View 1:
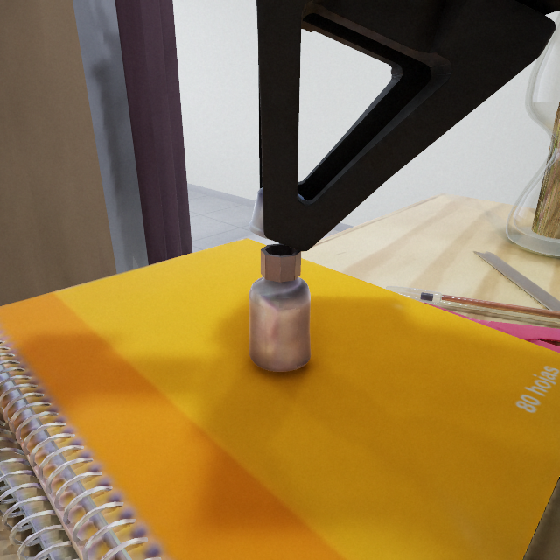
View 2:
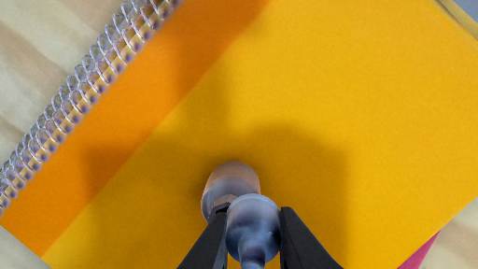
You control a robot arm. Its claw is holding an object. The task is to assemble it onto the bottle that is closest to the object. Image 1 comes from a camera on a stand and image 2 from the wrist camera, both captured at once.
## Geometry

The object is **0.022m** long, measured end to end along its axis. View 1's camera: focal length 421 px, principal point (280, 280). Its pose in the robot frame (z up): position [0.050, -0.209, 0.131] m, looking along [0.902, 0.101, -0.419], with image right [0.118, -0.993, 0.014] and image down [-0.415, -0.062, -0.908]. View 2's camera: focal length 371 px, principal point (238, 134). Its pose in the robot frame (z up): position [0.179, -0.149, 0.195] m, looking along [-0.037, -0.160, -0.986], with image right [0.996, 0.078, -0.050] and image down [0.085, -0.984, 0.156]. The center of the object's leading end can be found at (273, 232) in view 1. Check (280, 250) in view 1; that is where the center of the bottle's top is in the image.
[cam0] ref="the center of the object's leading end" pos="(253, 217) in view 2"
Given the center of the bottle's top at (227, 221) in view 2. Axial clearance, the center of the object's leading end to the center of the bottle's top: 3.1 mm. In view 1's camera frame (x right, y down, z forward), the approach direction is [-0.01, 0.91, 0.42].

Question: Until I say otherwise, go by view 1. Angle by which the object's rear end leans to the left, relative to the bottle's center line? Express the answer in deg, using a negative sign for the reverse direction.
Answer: -12
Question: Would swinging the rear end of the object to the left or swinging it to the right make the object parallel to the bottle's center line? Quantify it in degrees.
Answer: 12 deg left
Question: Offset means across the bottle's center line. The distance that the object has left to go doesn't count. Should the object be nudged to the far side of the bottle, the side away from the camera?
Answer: No
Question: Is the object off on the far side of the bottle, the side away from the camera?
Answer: Yes
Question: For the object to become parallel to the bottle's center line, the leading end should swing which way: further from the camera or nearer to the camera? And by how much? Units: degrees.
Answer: 0 deg
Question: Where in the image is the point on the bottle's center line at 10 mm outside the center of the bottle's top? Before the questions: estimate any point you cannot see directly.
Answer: (281, 219)
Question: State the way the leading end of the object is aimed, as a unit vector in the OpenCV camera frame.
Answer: [-0.22, 0.88, 0.42]
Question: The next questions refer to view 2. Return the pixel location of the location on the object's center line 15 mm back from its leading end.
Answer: (253, 249)
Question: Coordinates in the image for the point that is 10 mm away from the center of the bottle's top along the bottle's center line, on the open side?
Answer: (224, 235)
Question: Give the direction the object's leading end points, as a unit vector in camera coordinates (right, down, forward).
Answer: [0.05, -0.35, 0.93]
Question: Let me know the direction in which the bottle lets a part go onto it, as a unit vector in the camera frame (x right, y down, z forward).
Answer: [0.05, -0.16, 0.99]
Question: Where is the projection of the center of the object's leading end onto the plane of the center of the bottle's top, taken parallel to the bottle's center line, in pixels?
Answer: (254, 213)
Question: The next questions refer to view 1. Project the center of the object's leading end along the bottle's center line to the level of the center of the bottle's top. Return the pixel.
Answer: (273, 241)
